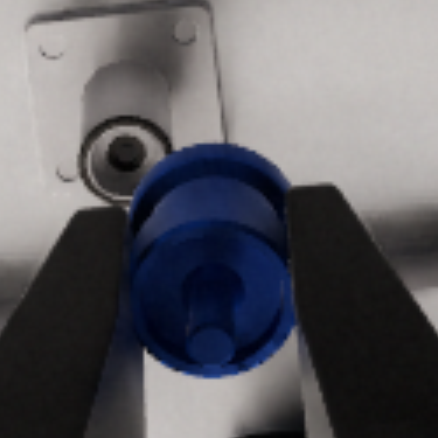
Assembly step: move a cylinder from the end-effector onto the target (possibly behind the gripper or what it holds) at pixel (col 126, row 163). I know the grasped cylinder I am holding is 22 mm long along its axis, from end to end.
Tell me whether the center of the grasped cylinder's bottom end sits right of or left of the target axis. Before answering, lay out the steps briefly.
Leading end at (214, 220), target at (126, 163)
Gap along the axis ≈ 6.5 mm
Pushed straight on, it lands at (211, 189)
Its miss has a component of 83.3 px right
Scale that way ≈ 11.52 px/mm
Offset = 83.3 / 11.52 = 7.2 mm
=> Right
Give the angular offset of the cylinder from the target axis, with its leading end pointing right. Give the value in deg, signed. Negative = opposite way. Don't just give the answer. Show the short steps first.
Leading end at (214, 220)
20 mm back along its center line: (211, 333)
If it were straight, that would be at (227, 333)
The difference has a component of 15.5 px left
At about 13.58 px/mm, that's 15.5 / 13.58 = 1.1 mm
Its tail end leans asin(1.1 / 20) = 3° that way, so its leading end points right
=> 3
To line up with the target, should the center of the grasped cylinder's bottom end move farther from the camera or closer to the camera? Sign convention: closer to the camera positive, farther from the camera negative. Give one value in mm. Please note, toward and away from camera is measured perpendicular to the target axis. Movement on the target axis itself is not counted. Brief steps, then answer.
Leading end at (214, 220), target at (126, 163)
Gap along the axis ≈ 6.5 mm
Pushed straight on, it lands at (211, 189)
Its miss has a component of 32.1 px farther from the camera
Scale that way ≈ 10.67 px/mm
Offset = 32.1 / 10.67 = 3.0 mm
=> 3.0
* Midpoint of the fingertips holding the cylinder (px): (197, 243)
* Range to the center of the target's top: 16.4 cm
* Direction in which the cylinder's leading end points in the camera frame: [-0.05, -0.25, 0.97]
